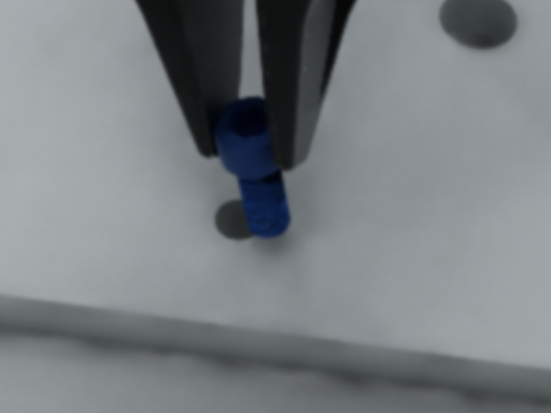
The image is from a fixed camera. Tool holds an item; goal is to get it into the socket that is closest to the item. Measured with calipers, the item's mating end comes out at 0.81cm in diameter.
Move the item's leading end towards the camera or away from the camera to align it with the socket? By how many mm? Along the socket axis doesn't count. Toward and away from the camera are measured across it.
away, 2.2 mm
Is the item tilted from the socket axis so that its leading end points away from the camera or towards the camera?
towards
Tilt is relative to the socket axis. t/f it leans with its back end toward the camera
false
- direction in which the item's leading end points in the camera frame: [0.11, 0.68, 0.72]
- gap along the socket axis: 2.6 mm
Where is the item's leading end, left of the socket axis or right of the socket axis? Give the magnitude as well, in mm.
right, 5.8 mm
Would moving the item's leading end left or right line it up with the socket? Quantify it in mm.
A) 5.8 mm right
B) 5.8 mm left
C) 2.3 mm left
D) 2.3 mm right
B
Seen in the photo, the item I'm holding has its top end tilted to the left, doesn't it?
Yes
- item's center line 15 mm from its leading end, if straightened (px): [272, 177]
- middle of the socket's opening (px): [238, 219]
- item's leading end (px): [269, 222]
